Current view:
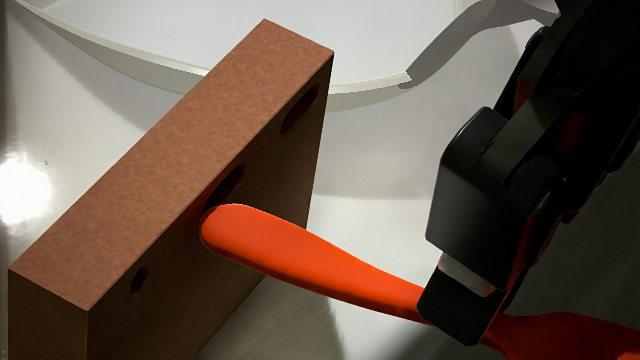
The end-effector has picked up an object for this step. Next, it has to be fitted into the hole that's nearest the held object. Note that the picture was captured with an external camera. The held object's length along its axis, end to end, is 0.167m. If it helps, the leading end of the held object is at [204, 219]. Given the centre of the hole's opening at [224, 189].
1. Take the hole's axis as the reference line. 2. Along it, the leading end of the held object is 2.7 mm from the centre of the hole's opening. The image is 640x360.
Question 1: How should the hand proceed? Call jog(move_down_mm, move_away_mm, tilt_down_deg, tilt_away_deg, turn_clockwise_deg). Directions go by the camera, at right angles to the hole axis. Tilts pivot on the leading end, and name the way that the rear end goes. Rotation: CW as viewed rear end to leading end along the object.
jog(-11.9, 11.3, 7, 6, 0)
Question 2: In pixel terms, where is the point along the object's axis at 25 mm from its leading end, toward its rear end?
[270, 243]
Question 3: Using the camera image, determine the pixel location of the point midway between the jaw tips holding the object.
[461, 310]
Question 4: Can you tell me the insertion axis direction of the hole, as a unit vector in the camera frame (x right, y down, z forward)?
[-0.86, -0.43, 0.29]
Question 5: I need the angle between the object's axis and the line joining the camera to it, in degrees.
65
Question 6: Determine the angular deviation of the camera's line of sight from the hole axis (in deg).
71
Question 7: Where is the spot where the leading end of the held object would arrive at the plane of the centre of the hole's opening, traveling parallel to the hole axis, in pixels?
[197, 216]
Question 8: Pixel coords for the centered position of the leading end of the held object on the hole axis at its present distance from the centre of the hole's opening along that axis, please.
[230, 192]
